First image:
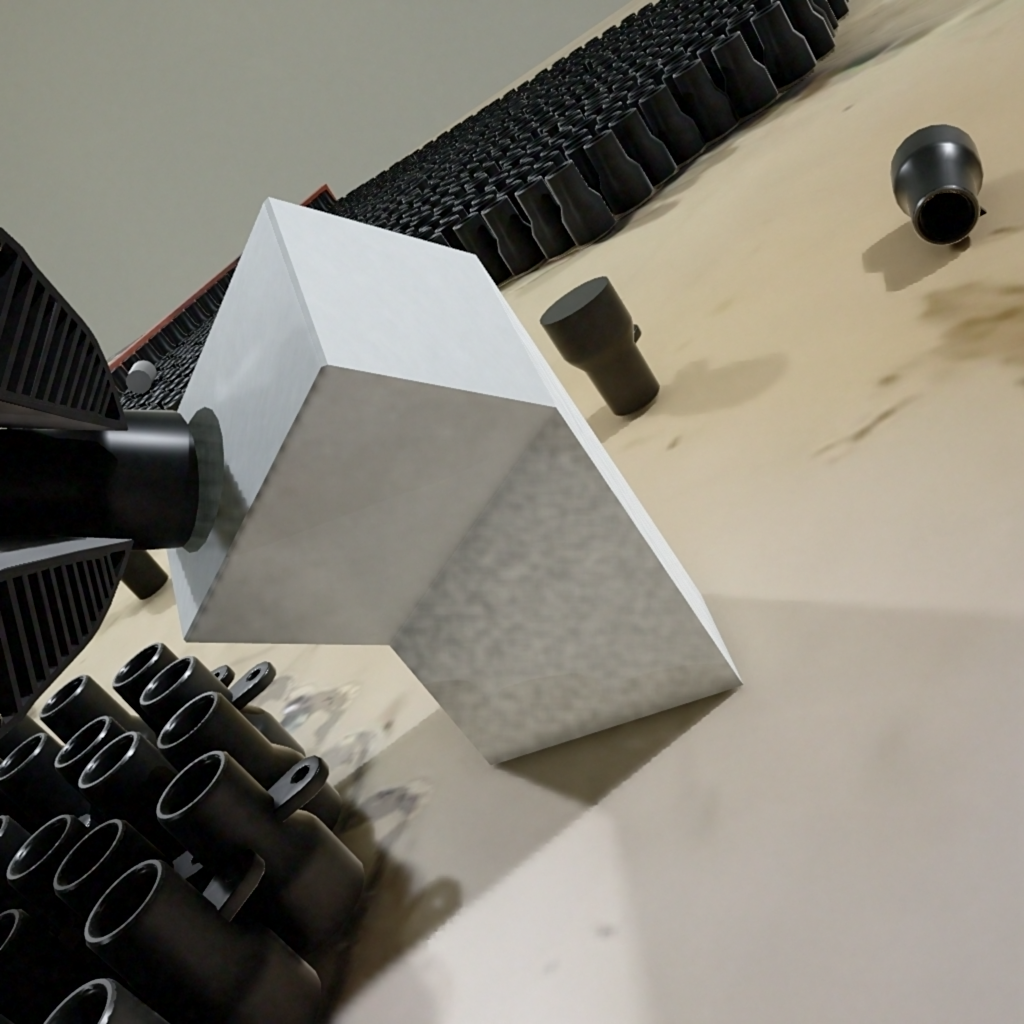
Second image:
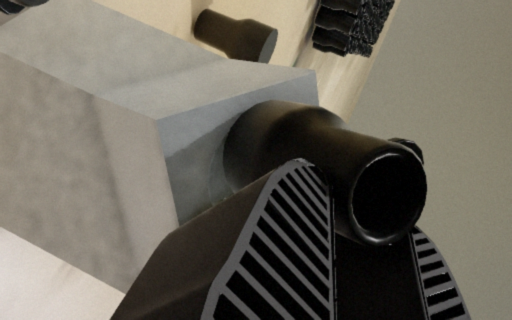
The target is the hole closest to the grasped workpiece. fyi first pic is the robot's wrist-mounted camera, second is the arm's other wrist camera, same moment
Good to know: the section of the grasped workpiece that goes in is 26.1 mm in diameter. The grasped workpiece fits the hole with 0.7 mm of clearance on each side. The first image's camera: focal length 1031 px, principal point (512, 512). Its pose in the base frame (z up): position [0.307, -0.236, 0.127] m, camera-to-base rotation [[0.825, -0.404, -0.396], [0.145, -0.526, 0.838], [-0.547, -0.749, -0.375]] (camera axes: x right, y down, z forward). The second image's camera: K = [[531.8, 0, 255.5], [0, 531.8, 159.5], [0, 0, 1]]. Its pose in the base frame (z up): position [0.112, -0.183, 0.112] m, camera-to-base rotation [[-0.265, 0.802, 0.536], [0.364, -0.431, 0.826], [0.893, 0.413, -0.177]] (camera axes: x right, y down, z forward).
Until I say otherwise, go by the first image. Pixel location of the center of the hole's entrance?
(197, 479)

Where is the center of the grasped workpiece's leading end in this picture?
(174, 479)

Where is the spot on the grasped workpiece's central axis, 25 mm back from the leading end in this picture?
(33, 482)

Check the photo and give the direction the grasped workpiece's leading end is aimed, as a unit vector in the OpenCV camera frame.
[0.80, -0.04, 0.60]

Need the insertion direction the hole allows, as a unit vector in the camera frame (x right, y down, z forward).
[0.81, 0.09, 0.58]

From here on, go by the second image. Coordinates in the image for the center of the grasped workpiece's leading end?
(273, 154)

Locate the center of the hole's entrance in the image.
(257, 173)

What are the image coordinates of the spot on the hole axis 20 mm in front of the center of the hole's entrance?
(310, 196)

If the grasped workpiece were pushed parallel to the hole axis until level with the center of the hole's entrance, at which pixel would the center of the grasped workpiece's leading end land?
(267, 152)

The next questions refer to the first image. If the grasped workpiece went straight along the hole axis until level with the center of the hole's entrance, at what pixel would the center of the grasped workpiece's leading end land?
(187, 481)

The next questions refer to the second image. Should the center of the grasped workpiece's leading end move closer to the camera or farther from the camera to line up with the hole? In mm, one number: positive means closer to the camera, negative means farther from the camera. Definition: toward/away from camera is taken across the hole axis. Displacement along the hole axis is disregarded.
0.4

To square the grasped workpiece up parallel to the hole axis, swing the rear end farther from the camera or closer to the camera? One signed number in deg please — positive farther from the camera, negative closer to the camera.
7

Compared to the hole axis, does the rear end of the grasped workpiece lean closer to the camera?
yes

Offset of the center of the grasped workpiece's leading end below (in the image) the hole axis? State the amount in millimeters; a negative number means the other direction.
-5.6

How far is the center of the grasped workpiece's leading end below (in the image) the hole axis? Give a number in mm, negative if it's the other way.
-5.6

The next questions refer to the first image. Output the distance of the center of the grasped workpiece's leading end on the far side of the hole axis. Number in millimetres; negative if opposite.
5.6
